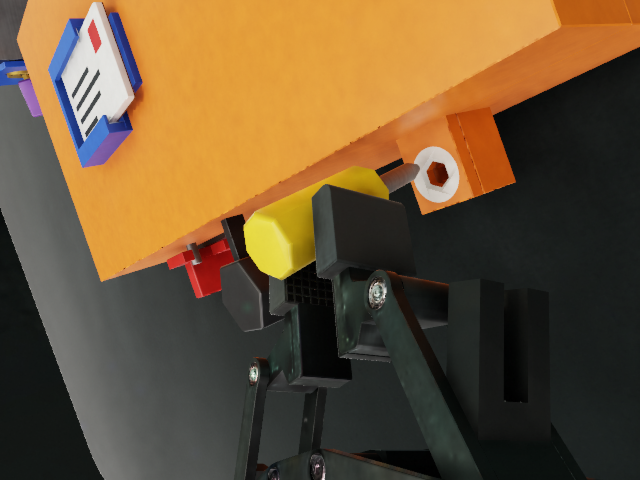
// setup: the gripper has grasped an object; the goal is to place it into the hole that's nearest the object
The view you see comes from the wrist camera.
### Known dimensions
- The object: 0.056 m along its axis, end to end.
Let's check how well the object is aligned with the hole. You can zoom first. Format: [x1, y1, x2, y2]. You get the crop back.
[330, 100, 480, 250]
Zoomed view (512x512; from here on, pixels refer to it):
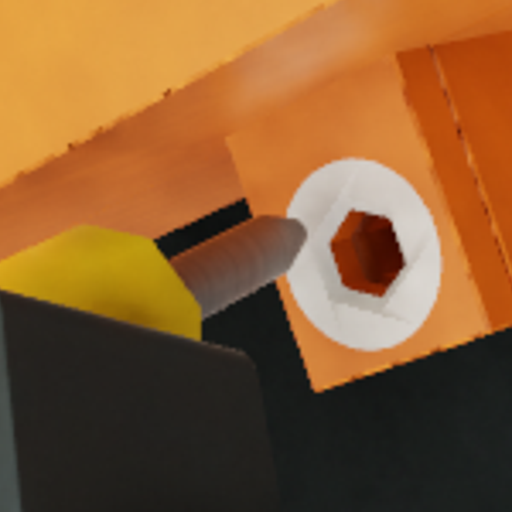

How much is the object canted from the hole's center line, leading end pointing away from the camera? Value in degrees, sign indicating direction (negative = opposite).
3.6

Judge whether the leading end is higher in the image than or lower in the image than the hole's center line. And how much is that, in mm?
Higher, 3 mm

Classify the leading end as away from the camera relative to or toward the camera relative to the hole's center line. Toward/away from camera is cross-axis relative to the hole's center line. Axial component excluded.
Away

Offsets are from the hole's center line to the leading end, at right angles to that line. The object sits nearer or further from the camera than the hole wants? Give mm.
Further, 4 mm.

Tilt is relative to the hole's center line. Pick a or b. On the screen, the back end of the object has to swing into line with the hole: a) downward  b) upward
b

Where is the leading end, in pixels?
(295, 231)

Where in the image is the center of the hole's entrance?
(359, 256)

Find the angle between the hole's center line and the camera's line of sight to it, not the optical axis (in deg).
38.3°

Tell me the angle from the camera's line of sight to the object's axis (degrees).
36.9°

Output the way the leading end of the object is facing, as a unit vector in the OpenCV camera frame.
[0.66, -0.37, 0.65]

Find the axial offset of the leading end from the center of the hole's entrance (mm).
2 mm

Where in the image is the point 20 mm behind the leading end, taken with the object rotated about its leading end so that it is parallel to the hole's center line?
(120, 280)

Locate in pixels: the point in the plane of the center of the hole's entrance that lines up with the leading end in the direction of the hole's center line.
(312, 227)

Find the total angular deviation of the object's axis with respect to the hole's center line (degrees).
8.4°
